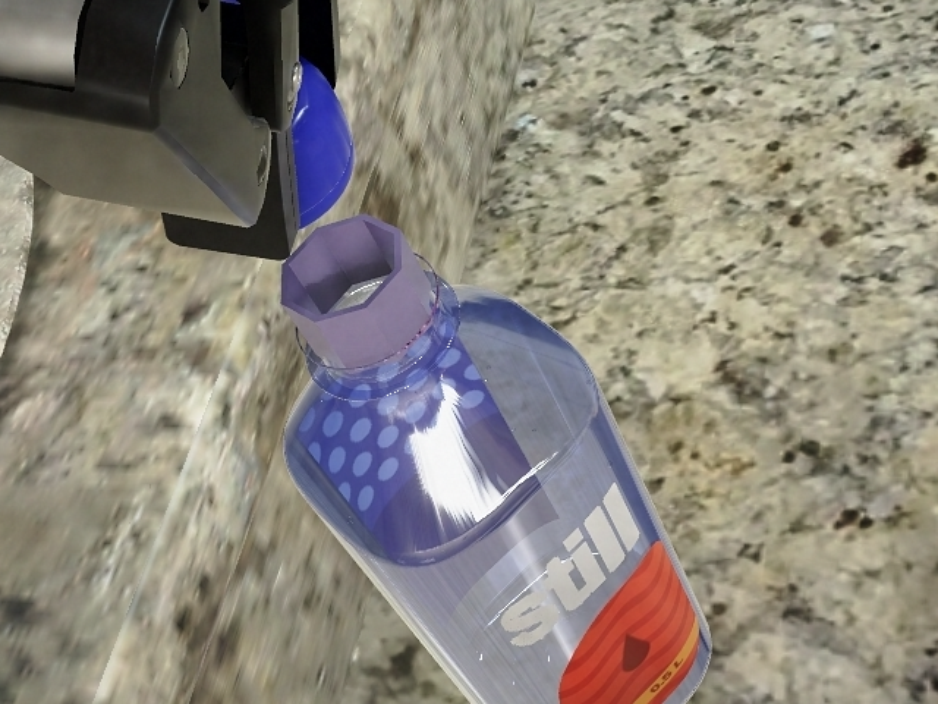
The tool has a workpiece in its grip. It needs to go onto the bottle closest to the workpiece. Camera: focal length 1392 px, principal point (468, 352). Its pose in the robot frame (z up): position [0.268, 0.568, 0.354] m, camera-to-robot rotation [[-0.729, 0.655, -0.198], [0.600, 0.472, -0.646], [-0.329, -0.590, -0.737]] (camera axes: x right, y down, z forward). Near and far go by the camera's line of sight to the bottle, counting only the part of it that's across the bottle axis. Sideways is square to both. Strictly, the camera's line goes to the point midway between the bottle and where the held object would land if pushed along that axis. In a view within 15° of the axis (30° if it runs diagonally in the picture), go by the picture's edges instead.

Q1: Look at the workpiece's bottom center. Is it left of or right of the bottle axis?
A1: left
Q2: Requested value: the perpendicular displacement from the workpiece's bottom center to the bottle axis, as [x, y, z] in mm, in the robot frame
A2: [0.3, 7.3, 0.0]
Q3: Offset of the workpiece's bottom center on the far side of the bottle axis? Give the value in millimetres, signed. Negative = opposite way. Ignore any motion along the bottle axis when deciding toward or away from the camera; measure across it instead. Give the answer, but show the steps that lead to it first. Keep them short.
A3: Bottom at (274, 173), bottle at (340, 266)
Gap along the axis ≈ 21.2 mm
Pushed straight on, it lands at (321, 248)
Its miss has a component of 25.0 px away from the camera
Scale that way ≈ 3.46 px/mm
Offset = 25.0 / 3.46 = 7.2 mm
Answer: 7.2
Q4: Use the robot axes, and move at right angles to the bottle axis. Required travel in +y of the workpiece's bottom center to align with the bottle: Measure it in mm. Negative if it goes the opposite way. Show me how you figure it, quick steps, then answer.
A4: Move right ≈ 1.3 mm, along [-0.97, 0.23, 0.00]
Move away from the camera ≈ -7.2 mm, along [-0.23, -0.97, 0.00]
y: 1.3 × 0.23 + -7.2 × -0.97 = 7.3 mm
Answer: 7.3
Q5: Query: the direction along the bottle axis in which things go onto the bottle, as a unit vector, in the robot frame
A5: [0.00, 0.00, -1.00]
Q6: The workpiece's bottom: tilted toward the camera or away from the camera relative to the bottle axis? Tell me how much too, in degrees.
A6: away, 11°
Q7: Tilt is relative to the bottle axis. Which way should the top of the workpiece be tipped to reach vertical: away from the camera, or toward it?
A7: away
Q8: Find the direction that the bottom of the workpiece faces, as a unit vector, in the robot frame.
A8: [0.03, -0.20, -0.98]
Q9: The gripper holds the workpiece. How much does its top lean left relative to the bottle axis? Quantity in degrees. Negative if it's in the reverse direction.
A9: -4
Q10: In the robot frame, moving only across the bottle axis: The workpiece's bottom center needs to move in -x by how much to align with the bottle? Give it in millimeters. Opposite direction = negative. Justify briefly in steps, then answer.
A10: Move right ≈ 1.3 mm, along [-0.97, 0.23, 0.00]
Move away from the camera ≈ -7.2 mm, along [-0.23, -0.97, 0.00]
x: 1.3 × -0.97 + -7.2 × -0.23 = 0.4 mm
Answer: -0.4
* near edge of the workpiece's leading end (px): (308, 230)
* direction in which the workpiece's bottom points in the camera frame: [0.18, 0.50, 0.84]
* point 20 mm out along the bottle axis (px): (296, 195)
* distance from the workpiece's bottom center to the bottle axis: 7.3 mm
